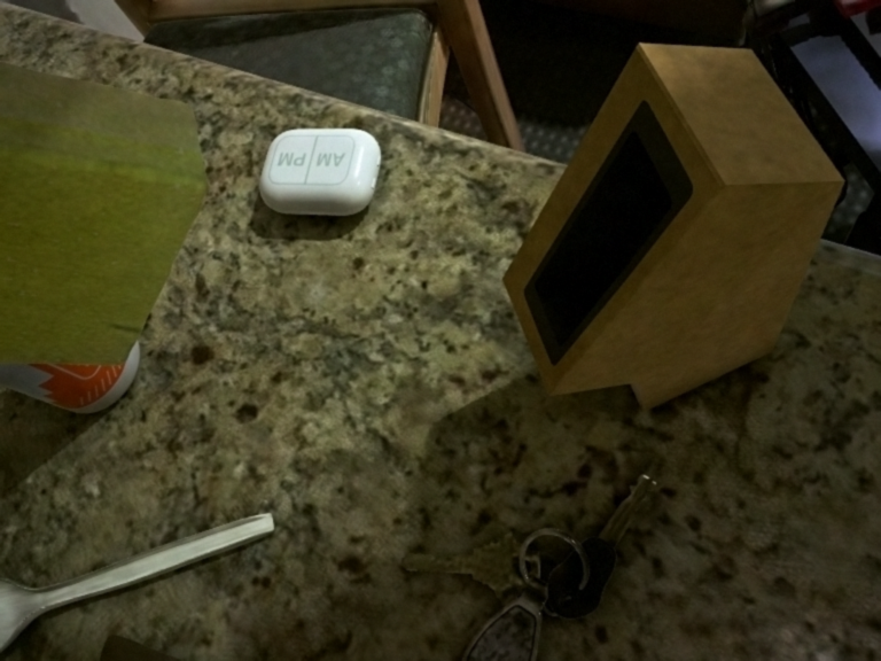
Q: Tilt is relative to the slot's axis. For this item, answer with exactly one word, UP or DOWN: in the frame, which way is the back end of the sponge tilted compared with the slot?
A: UP

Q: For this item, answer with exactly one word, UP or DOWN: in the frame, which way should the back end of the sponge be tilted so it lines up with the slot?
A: DOWN

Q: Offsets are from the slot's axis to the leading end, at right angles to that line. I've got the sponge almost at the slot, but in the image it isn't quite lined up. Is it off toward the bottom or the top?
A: top

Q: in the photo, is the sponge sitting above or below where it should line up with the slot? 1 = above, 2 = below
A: 1

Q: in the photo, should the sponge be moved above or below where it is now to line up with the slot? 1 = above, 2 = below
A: 2

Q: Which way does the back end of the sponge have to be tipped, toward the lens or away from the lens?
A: Away from the lens

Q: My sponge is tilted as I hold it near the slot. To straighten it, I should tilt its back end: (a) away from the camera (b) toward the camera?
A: a

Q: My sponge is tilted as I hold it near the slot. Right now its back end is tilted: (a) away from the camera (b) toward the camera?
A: b

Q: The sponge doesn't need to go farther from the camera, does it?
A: Yes, it does.
